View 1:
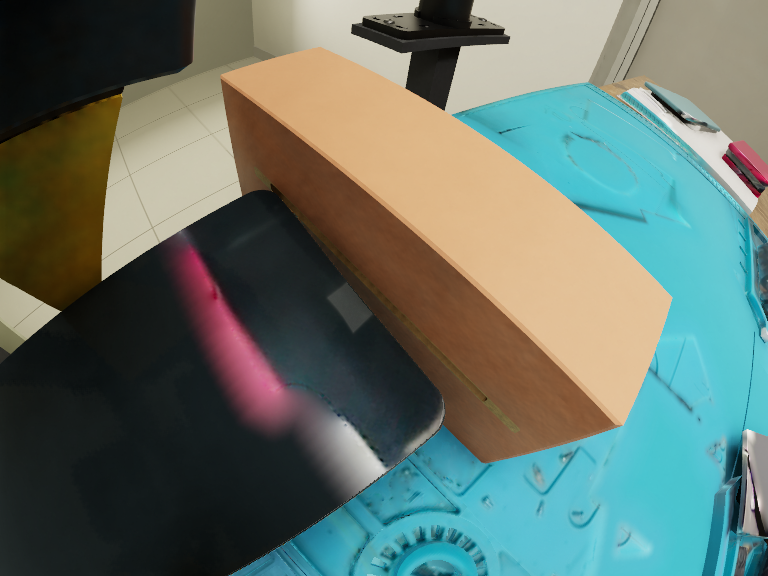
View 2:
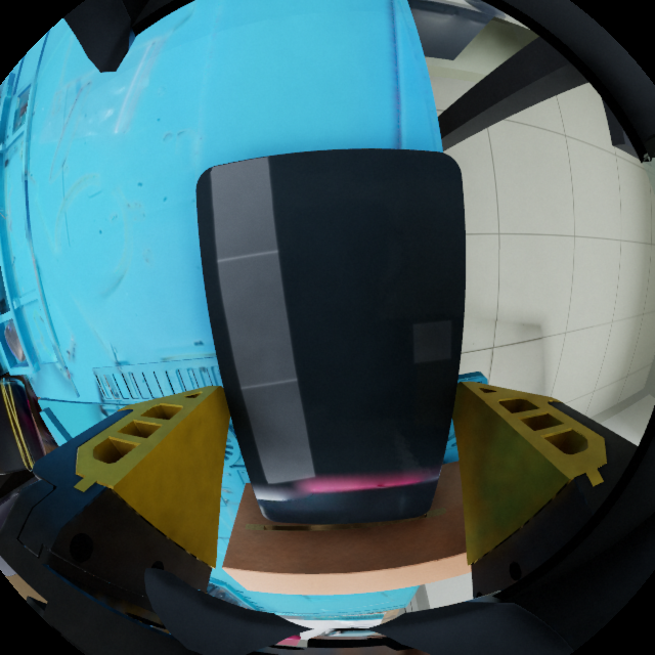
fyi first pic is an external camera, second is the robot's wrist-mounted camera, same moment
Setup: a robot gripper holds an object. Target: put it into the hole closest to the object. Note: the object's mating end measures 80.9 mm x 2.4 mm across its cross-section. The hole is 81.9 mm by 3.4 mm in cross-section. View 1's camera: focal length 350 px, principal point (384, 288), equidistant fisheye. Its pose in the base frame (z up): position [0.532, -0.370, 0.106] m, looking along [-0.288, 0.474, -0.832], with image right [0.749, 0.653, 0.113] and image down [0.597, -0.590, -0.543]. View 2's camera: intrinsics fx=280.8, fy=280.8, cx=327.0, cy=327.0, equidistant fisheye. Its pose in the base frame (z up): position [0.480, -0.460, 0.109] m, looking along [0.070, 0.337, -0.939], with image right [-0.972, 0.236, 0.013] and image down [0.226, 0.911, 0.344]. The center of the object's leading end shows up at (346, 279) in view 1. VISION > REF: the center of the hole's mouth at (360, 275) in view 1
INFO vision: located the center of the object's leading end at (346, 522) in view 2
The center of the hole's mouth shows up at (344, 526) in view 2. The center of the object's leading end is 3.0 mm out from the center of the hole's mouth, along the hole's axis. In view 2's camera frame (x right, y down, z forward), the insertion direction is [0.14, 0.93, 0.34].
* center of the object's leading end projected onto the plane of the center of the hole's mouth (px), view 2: (347, 525)
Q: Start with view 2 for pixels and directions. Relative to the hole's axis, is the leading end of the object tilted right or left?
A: left
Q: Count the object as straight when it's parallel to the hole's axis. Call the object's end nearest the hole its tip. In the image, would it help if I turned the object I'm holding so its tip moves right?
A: Yes
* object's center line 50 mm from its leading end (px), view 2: (343, 450)
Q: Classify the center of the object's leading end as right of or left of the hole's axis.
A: right
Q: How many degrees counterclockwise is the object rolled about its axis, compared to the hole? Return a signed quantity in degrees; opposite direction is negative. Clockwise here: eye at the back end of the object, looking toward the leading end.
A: -1
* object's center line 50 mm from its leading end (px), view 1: (168, 393)
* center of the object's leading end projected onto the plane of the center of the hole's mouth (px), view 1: (356, 272)
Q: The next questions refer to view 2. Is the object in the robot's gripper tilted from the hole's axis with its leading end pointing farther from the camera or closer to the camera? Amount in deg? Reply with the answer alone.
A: closer, 3°
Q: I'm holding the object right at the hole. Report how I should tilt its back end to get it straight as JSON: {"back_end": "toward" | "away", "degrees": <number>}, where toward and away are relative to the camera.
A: {"back_end": "toward", "degrees": 3}
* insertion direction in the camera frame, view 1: [0.72, -0.53, 0.44]
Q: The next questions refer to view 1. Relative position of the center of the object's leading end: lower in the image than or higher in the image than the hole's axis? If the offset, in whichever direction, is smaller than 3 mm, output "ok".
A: ok
